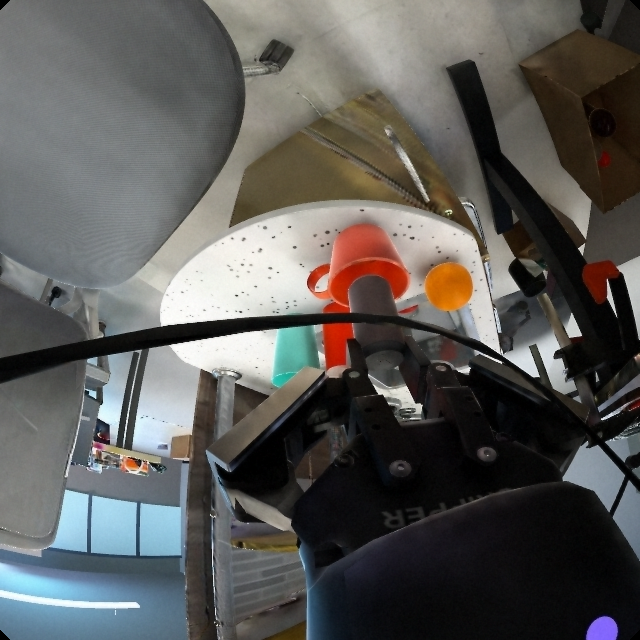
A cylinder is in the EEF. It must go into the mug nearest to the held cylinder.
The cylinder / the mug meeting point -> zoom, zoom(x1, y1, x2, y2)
zoom(240, 210, 450, 420)
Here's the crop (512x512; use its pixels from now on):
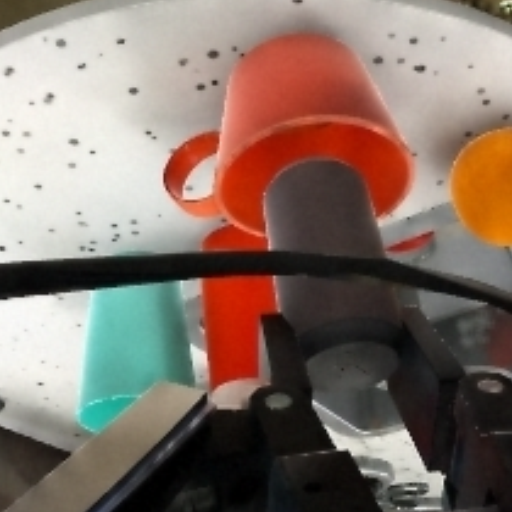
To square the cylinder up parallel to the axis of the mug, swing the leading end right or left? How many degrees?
1.7° right
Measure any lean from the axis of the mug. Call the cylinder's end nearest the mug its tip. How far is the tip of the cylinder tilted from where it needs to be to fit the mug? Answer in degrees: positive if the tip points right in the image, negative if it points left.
-1.7°
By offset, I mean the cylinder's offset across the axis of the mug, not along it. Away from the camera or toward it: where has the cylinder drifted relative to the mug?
Toward it
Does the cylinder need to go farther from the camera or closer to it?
Farther from the camera, by 14.1 mm.
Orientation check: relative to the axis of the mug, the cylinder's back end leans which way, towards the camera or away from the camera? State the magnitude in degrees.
5.5° towards
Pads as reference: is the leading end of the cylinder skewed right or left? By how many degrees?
1.1° left
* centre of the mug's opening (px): (315, 186)
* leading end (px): (313, 188)
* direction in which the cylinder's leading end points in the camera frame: [-0.05, -0.79, 0.61]
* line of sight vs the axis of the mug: 52.7°
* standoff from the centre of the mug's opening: 11.2 mm
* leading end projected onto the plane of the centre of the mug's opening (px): (307, 155)
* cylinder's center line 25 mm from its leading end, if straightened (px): (326, 269)
